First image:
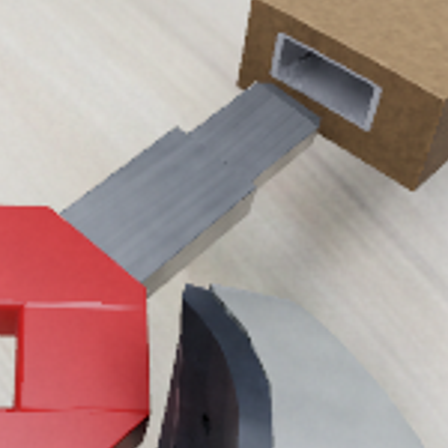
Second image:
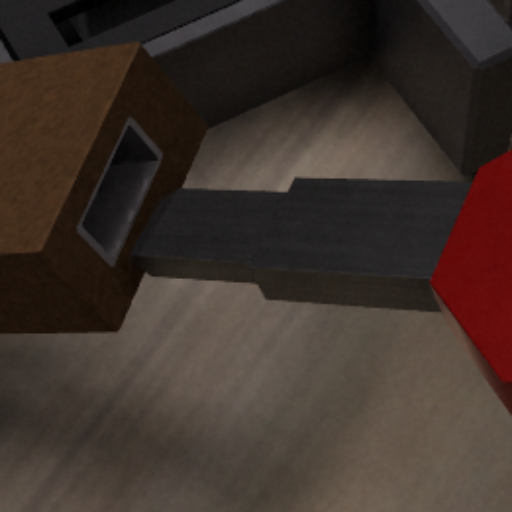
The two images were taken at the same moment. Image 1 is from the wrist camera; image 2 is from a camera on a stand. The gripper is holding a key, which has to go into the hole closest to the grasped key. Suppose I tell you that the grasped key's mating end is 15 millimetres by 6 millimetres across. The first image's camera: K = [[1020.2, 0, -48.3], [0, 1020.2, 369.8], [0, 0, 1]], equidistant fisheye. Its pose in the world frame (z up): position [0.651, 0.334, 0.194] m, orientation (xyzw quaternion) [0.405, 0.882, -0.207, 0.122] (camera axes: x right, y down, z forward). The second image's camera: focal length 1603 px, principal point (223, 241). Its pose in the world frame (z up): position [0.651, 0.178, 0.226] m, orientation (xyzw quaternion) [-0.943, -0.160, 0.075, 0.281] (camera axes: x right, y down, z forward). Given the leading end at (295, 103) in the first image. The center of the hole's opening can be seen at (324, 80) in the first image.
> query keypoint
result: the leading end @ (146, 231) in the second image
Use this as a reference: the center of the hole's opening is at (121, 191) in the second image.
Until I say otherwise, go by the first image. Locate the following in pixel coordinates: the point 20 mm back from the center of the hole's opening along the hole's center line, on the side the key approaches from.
(246, 134)
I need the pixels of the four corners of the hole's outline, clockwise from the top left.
(284, 36), (375, 87), (363, 126), (276, 75)
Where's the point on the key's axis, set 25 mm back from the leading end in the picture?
(188, 188)
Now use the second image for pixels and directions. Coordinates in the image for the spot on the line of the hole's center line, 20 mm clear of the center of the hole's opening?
(248, 180)
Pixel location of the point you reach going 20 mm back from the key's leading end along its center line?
(282, 237)
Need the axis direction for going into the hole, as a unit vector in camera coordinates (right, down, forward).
[-0.79, 0.05, 0.61]
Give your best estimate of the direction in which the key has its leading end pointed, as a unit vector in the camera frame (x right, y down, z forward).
[-0.84, -0.04, 0.54]
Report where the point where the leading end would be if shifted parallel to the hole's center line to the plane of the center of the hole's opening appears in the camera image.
(134, 231)
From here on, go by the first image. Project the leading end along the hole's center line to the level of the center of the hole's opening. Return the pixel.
(302, 98)
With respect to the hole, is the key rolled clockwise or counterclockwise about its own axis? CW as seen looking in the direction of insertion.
Clockwise
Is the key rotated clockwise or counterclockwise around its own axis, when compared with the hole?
Clockwise
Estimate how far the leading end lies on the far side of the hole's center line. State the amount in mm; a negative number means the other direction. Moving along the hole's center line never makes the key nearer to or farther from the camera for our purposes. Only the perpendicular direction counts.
5.6
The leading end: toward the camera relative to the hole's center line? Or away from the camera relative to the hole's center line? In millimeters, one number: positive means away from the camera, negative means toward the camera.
5.6
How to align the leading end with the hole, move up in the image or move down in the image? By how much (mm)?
0.4 mm up
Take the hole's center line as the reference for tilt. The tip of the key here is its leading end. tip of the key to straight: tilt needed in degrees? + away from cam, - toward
+7°
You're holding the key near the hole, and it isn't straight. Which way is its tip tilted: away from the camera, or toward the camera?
toward
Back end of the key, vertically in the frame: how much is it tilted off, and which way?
3°, down
